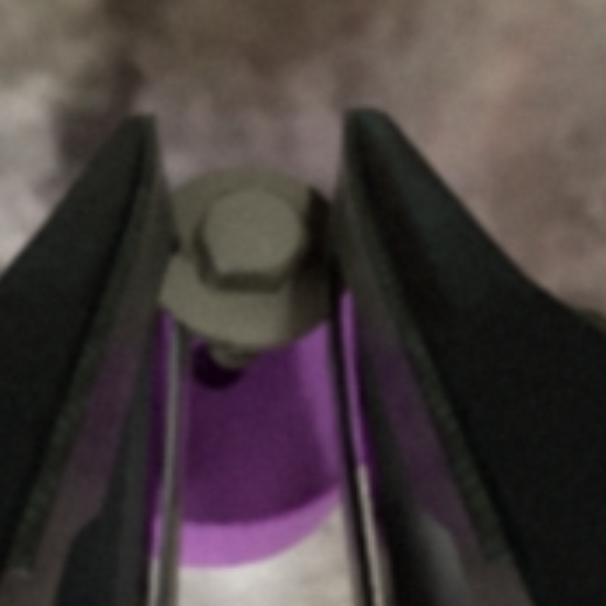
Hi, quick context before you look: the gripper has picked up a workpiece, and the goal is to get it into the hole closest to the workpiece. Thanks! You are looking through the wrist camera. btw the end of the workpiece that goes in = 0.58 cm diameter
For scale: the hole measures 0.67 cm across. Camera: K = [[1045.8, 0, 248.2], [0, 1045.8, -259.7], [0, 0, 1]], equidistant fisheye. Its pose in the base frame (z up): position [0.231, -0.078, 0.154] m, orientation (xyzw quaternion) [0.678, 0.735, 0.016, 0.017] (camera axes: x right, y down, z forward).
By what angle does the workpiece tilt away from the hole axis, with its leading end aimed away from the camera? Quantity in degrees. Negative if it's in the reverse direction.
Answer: -1
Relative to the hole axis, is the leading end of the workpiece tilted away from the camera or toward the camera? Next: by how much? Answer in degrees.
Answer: Toward, 1°
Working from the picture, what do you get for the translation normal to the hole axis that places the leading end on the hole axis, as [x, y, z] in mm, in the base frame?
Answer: [-1.0, -1.5, -1.6]
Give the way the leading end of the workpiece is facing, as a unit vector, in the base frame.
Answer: [0.87, 0.00, -0.50]
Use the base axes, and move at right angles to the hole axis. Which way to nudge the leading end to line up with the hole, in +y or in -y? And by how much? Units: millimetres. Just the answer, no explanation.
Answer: -y, 2 mm
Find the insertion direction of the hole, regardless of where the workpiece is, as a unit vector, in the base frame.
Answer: [0.86, 0.00, -0.52]
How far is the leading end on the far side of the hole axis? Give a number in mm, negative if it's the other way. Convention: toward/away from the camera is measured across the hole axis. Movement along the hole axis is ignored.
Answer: -2
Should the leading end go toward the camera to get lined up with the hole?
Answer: No
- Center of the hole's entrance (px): [216, 364]
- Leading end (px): [234, 347]
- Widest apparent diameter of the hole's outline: 58 px
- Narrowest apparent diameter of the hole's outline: 50 px
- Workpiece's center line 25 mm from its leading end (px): [250, 238]
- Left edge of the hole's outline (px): [188, 360]
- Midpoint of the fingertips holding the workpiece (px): [246, 168]
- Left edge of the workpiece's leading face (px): [207, 343]
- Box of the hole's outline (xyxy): [188, 339, 245, 389]
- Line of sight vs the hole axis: 22°
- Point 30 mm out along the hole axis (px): [230, 250]
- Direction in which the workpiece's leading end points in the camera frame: [-0.07, 0.84, 0.54]
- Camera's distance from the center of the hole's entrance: 13.0 cm
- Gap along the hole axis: 10 mm
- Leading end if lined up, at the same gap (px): [220, 331]
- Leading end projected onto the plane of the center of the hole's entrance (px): [229, 379]
